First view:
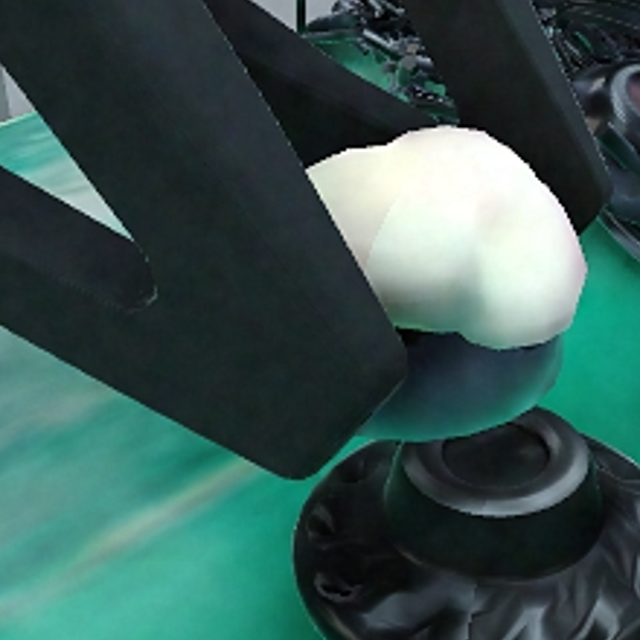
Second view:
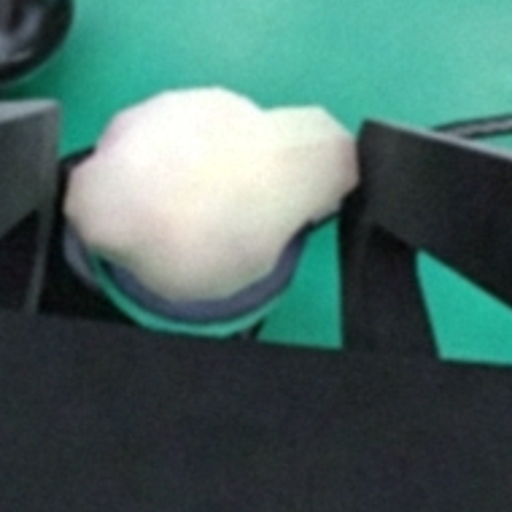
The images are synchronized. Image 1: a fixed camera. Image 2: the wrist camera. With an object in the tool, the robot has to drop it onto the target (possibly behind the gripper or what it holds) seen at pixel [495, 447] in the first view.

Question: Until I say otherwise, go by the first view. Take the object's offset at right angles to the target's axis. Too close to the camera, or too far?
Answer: Too close.
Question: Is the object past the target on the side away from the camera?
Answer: No
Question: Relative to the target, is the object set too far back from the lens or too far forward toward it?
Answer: Too far forward toward the lens, 4 mm.
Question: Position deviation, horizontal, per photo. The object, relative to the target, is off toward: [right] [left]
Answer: Left
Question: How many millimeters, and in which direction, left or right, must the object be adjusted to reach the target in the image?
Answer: 7 mm, right
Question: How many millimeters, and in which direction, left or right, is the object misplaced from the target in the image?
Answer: 7 mm, left
